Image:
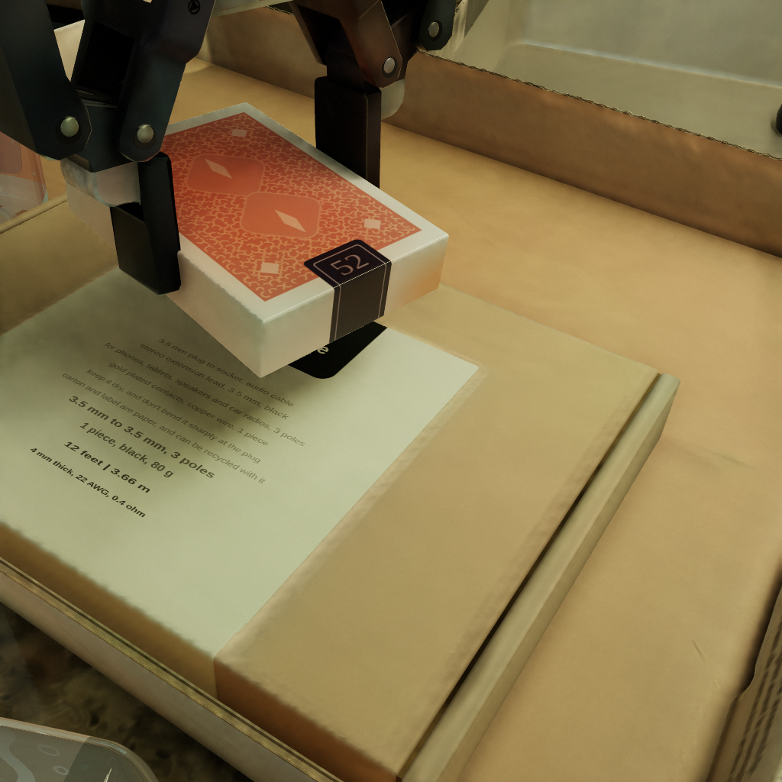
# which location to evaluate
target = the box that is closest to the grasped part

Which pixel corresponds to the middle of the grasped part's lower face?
(251, 248)

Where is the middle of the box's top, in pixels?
(229, 364)

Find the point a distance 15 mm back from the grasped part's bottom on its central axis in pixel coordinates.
(252, 204)

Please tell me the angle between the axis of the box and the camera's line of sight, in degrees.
51°

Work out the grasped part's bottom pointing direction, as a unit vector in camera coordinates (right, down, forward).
[-0.12, 0.72, 0.68]

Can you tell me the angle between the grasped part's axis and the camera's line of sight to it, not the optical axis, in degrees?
55°

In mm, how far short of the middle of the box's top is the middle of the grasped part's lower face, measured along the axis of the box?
31.2 mm

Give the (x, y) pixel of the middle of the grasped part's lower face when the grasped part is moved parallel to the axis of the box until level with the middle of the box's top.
(254, 333)

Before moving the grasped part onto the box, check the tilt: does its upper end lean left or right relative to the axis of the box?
Right

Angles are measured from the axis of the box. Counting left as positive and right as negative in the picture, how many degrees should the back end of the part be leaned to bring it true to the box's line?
3°

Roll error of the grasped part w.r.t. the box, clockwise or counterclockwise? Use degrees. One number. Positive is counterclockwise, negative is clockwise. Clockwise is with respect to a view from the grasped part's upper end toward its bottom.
-14

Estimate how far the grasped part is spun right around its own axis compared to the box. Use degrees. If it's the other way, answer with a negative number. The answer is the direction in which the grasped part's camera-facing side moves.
-14

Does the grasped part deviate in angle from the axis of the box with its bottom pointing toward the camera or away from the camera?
Away

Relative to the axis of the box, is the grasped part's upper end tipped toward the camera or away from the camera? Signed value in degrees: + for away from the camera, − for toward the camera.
-3

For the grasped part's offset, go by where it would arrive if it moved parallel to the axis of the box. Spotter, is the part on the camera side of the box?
No

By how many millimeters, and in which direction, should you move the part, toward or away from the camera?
15.1 mm toward the camera
